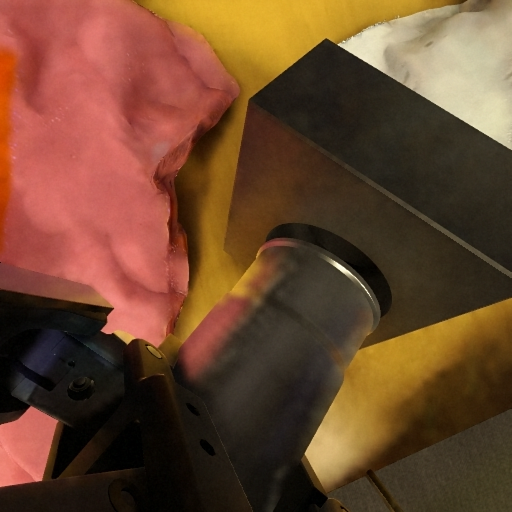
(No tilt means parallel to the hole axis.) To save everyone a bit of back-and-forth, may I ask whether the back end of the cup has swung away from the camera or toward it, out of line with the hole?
Toward

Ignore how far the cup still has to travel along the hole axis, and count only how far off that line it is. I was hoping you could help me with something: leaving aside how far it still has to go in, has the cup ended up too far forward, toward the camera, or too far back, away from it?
forward

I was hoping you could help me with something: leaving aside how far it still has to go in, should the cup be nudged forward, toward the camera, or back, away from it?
back

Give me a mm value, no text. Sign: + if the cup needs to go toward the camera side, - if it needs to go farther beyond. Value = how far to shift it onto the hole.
-2.5
